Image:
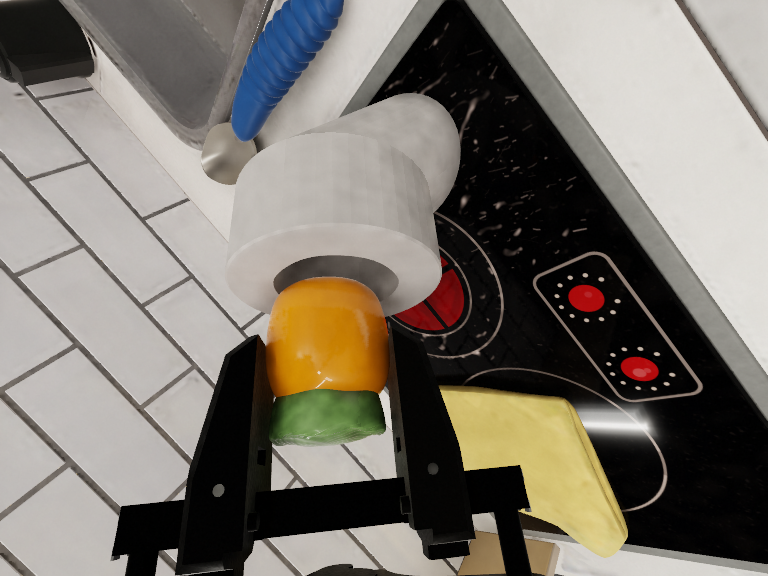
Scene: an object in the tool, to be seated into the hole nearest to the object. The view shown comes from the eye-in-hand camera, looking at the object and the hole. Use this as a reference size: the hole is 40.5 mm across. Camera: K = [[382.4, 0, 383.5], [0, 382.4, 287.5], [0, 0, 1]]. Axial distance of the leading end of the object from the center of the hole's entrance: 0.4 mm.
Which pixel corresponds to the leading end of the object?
(328,293)
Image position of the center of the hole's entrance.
(337,286)
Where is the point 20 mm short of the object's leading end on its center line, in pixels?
(328,350)
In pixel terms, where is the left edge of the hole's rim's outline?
(273,287)
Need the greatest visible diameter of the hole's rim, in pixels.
125
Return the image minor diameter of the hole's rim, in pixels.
55
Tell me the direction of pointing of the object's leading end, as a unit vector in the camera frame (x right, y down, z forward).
[-0.06, -0.91, 0.41]
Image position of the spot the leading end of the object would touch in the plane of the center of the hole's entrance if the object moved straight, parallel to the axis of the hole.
(328,292)
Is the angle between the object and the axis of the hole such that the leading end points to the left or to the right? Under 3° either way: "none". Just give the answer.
none
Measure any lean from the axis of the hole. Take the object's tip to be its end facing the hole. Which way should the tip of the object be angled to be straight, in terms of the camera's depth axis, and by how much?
Away from the camera, 1.6°
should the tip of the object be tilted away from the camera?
yes
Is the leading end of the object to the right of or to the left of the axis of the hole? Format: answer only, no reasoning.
Left
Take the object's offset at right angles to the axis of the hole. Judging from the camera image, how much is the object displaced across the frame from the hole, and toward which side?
3 mm toward the left
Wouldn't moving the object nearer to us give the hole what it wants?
Yes
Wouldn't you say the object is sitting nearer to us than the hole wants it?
No
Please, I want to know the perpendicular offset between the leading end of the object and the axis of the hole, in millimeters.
5
